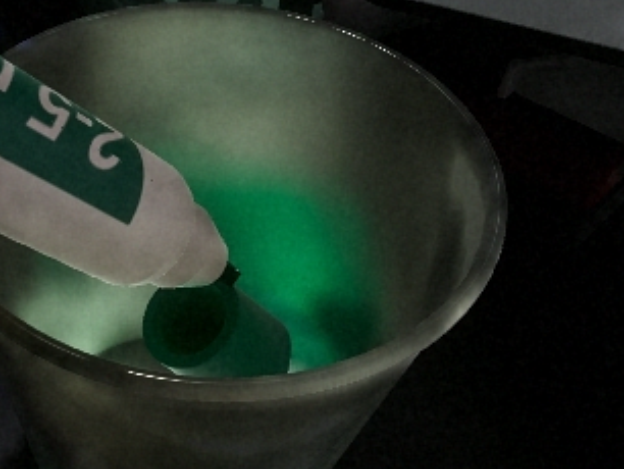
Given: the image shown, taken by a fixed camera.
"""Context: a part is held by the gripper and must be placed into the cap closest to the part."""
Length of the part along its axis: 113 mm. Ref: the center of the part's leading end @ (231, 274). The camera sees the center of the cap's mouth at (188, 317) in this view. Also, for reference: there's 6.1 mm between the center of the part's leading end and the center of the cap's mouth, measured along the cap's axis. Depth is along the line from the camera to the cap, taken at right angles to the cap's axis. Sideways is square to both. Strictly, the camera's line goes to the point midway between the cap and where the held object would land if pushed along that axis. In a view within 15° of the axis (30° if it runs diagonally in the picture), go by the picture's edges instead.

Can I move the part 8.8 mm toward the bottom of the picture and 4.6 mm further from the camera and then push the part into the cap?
Not yet. Swing the part's rear end 10 degrees toward the top of the picture and 6 degrees nearer to the camera, pivoting on its leading end. Then make that move, and push it straight in.
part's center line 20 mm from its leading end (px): (143, 226)
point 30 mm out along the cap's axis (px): (86, 233)
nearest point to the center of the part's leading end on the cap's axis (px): (170, 302)
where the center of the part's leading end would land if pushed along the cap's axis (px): (247, 290)
